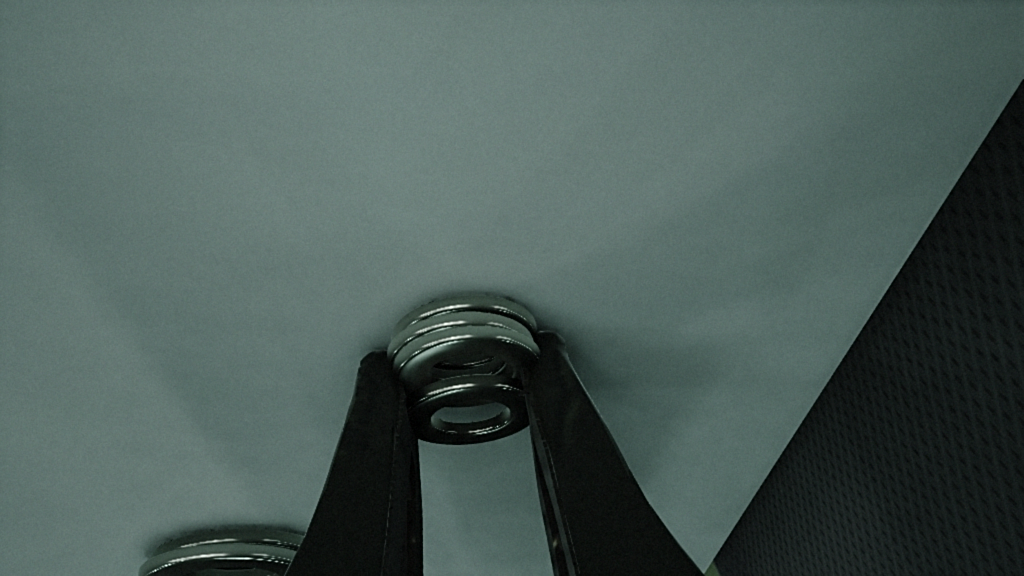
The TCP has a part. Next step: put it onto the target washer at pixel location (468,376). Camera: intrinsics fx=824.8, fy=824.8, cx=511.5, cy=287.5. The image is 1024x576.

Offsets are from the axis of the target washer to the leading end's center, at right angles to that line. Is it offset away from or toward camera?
Away
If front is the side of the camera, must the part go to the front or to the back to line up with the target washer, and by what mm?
To the front, 8 mm.
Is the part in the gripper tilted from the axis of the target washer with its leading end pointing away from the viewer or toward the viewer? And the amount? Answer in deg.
1° toward
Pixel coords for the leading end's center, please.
(469, 405)
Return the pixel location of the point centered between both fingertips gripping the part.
(465, 362)
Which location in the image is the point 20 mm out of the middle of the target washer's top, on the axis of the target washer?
(482, 527)
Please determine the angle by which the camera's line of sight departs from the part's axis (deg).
66
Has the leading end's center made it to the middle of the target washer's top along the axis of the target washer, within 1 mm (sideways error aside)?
yes
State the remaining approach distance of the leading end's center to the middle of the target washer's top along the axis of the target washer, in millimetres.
0 mm
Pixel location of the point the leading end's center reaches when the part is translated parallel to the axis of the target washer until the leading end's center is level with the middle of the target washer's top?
(469, 403)
